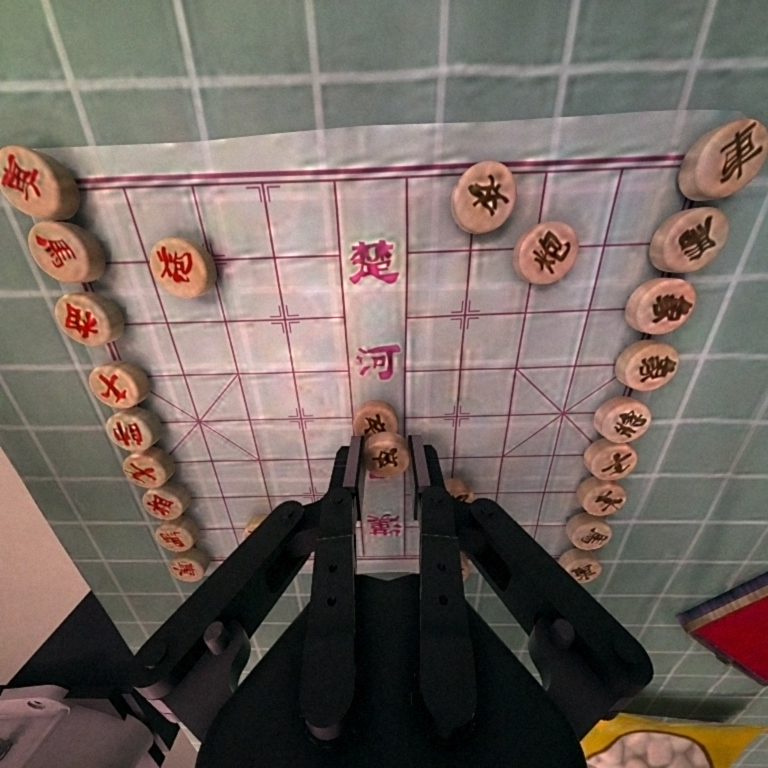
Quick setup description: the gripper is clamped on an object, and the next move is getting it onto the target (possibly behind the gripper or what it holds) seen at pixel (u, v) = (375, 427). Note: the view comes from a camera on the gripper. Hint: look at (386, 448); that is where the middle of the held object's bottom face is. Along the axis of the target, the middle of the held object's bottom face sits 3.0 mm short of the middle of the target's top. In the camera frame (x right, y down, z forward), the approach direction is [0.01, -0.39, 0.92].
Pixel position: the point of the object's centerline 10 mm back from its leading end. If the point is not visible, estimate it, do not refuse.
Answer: (386, 461)
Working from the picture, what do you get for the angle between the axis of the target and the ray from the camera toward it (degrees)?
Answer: 32
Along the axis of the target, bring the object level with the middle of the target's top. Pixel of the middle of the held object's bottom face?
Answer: (386, 445)
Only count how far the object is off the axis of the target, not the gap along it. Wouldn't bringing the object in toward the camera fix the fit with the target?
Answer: Yes
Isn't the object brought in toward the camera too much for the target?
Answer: No
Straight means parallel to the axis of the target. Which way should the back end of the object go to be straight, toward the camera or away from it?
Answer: Toward the camera, by 5°.
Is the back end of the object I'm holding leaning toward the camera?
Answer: No.
